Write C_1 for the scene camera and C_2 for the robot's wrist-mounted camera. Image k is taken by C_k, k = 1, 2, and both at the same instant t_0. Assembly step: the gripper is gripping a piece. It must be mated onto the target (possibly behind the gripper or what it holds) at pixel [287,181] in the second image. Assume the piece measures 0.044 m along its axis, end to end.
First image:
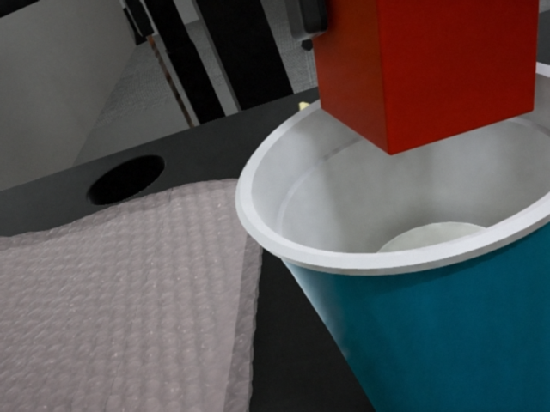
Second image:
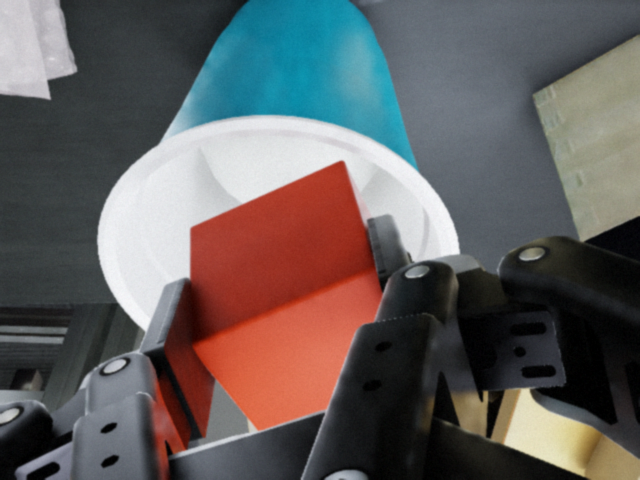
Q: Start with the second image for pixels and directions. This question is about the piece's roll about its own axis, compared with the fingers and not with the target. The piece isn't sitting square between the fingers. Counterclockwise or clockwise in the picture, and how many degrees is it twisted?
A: Counterclockwise, 7°
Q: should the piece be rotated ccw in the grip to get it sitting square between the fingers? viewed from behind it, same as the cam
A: no
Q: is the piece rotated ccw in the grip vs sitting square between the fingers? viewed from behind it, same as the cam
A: yes
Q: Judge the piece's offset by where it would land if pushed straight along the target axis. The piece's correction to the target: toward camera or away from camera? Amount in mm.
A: Away from camera, 9.9 mm.
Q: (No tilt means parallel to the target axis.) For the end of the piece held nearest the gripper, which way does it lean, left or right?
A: right
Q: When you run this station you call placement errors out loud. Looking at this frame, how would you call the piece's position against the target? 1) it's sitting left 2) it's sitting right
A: 2
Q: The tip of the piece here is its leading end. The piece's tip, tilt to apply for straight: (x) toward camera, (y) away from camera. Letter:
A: x
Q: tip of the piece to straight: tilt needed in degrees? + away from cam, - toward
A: -6°
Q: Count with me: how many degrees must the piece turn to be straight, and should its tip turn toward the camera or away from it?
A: 6 degrees, toward the camera.
